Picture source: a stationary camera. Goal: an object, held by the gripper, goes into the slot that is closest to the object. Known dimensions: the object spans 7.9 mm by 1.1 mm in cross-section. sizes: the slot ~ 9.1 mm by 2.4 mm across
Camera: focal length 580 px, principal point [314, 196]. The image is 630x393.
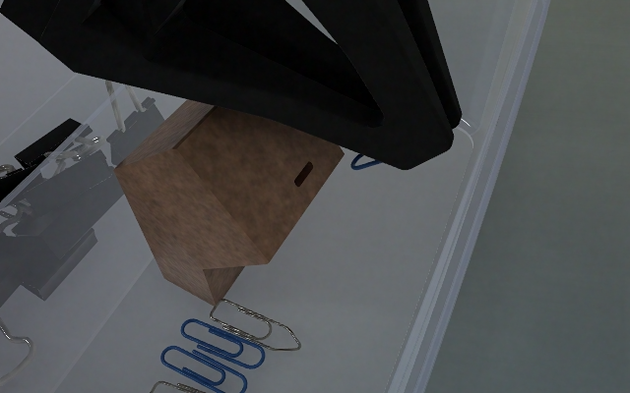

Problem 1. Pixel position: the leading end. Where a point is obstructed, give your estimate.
[352, 163]

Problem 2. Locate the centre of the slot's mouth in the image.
[303, 174]

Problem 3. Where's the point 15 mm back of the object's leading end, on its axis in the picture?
[402, 146]

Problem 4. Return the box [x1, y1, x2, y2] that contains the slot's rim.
[294, 161, 313, 186]

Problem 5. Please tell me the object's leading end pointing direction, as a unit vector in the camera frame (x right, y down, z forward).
[-0.73, 0.21, 0.65]

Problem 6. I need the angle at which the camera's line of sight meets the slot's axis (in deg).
45°

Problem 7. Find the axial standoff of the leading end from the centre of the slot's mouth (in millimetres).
16.6 mm

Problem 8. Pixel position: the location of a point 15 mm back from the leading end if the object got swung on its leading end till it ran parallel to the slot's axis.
[401, 151]

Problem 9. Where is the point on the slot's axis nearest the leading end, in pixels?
[350, 163]

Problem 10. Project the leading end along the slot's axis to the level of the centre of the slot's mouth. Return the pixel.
[305, 173]

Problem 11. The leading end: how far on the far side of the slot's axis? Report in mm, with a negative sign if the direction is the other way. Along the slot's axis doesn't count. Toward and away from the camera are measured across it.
+0.6

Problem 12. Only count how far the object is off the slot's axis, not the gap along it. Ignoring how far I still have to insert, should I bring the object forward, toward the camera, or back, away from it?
I should bring it forward.

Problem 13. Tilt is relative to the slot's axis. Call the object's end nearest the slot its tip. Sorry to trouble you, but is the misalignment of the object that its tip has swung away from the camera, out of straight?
No

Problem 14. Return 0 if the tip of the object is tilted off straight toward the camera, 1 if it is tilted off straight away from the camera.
0

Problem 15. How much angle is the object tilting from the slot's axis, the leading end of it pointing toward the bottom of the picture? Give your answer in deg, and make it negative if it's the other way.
+4
